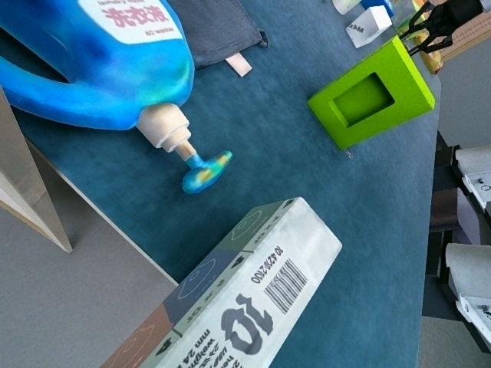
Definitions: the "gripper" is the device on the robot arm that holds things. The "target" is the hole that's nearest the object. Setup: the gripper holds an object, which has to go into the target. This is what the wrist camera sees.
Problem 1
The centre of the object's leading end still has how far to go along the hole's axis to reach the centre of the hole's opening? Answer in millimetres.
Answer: Hard to tell at this size: probably 230 to 271 mm. A closer look would help.

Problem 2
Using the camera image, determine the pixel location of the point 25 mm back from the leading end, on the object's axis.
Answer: [275, 244]

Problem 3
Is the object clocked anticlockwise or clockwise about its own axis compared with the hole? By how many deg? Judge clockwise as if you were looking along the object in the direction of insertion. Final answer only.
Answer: 2 degrees anticlockwise

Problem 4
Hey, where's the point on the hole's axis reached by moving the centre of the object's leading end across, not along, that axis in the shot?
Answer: [286, 218]

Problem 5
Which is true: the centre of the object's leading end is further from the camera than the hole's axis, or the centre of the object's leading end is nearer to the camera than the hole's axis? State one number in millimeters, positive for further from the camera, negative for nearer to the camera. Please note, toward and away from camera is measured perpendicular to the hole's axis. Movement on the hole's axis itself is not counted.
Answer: 1

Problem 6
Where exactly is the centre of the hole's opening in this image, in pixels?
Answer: [359, 102]

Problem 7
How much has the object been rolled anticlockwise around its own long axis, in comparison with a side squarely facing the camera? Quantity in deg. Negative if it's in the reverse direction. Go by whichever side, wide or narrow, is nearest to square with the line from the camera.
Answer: -26

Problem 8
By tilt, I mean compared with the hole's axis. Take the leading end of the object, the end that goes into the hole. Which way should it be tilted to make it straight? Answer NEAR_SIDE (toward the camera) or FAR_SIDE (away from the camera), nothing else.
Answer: FAR_SIDE

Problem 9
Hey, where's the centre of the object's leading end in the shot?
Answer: [293, 223]

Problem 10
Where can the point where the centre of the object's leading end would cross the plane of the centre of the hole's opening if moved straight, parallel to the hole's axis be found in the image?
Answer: [363, 105]

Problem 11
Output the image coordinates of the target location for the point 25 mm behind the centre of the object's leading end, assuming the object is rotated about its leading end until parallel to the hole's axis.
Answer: [279, 245]
